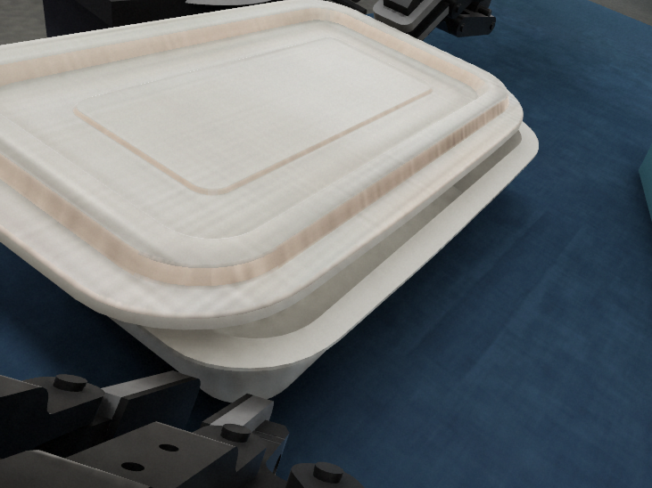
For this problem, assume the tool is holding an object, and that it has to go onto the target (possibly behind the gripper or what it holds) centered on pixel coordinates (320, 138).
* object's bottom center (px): (286, 105)
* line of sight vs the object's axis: 61°
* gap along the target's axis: 12.7 mm
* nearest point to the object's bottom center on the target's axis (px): (324, 108)
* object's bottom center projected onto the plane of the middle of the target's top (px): (282, 135)
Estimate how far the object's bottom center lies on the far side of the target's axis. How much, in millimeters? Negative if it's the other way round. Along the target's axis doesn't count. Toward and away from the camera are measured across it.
-1.5
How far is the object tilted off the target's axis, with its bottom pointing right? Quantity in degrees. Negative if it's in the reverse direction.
-1
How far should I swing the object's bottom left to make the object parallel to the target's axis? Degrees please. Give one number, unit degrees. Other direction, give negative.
-1
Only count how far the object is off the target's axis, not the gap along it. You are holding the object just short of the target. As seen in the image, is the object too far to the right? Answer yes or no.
No
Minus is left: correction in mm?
13.0 mm
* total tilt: 1°
